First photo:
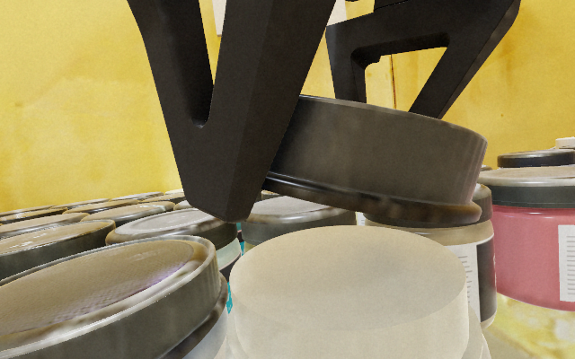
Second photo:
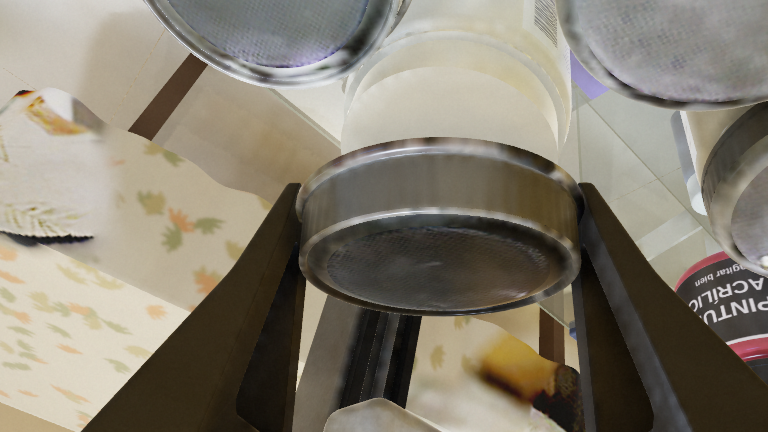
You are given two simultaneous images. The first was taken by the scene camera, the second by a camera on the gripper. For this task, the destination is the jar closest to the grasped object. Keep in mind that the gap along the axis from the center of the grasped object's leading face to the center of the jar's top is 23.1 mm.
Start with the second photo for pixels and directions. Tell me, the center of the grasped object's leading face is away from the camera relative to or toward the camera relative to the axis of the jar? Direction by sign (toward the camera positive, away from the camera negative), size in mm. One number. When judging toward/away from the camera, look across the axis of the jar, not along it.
0.9
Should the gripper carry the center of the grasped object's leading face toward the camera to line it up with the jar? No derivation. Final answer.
no
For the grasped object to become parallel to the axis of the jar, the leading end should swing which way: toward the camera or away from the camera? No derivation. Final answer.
away
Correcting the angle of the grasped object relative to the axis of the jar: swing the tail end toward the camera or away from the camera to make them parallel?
toward
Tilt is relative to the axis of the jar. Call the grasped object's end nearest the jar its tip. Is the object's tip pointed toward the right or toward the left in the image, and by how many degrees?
Toward the left, 9°
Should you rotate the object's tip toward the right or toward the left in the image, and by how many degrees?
Toward the right, 9°
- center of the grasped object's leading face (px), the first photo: (326, 177)
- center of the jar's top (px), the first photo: (336, 256)
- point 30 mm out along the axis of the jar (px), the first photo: (325, 153)
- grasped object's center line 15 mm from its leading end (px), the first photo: (337, 124)
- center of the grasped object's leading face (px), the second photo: (436, 218)
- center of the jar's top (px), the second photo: (445, 161)
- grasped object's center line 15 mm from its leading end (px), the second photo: (436, 273)
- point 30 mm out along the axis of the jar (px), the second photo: (430, 240)
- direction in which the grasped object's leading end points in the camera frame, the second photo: [0.04, -0.89, 0.46]
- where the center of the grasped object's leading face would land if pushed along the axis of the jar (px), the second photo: (447, 159)
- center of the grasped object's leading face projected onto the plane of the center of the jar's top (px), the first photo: (334, 255)
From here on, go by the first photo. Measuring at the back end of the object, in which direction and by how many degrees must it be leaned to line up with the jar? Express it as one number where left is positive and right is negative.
+18°
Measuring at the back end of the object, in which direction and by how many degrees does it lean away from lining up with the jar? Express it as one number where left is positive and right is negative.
-18°
